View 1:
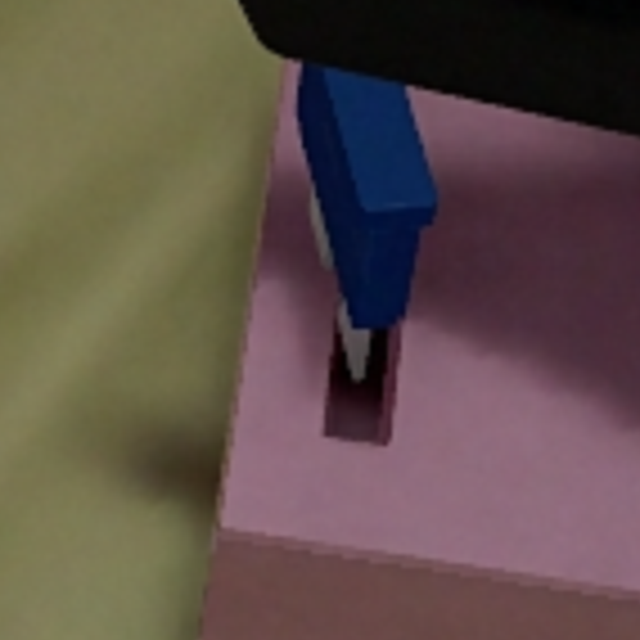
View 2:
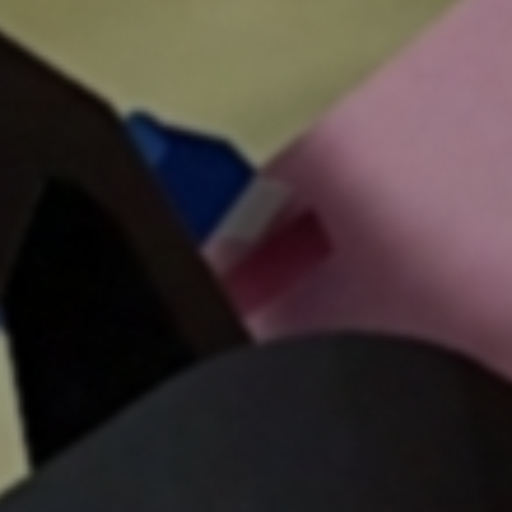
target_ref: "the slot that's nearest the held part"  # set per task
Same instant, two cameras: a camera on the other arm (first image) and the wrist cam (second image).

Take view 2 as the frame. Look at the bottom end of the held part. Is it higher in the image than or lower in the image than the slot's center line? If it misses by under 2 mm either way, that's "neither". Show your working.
Leading end at (235, 260), slot at (230, 299)
Gap along the axis ≈ 0.1 mm
Pushed straight in, it lands at (236, 260)
Its miss has a component of 39.1 px up in the image
Scale that way ≈ 13.44 px/mm
Offset = 39.1 / 13.44 = 2.9 mm
=> higher

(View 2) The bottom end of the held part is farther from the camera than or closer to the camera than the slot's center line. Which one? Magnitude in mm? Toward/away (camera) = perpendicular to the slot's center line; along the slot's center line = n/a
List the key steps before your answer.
View 2: leading end at (235, 260), slot at (230, 299)
View 1: leading end at (335, 294), slot at (369, 323)
Let g be the gap along the axis, d the offset away from view 2's camera, and s the offset downward in view 2
s ≈ -2.9 mm
In view 2 it looks 0.1 mm out along the axis: 0.6 g + 0.8 d + 0.01 s = 0.1
In view 1 it looks 1.3 mm out along the axis: 0.65 g - 0.61 d - 0.44 s = 1.3
Solving: g = 0.1 mm, d = 0.1 mm
=> 0.1 mm farther

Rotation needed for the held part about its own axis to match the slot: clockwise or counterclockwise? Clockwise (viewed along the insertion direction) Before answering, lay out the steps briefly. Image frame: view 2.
Across its leading end, its midline runs from (181, 331) to (290, 187)
Matched to the slot, that would run from (169, 311) to (304, 207)
So it's rolled about 17° counterclockwise
=> clockwise
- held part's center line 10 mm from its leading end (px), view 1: (352, 184)
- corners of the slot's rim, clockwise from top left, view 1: (349, 207), (414, 216), (390, 446), (321, 436)
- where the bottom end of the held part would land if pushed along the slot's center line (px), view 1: (335, 295)

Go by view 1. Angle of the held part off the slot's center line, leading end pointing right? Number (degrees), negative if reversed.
1
